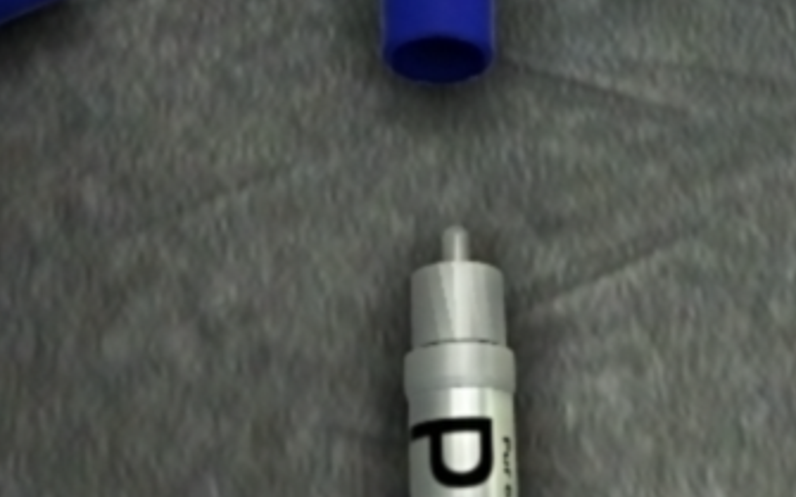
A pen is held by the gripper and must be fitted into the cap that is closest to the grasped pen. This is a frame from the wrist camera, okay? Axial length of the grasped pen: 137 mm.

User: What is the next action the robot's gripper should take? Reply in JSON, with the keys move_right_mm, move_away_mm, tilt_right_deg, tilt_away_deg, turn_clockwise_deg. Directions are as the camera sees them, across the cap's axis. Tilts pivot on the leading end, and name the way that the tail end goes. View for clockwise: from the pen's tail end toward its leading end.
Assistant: {"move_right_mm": -2.0, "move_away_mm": -0.1, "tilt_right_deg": -1, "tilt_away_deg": 3, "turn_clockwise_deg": 0}
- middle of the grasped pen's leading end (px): (455,226)
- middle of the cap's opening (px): (438,60)
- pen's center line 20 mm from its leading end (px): (459,361)
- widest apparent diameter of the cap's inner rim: 96 px
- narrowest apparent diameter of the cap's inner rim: 46 px
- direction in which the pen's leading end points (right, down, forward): [-0.06, -0.95, 0.31]
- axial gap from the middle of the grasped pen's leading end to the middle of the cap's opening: 26.0 mm
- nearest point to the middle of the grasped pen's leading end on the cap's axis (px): (441,226)
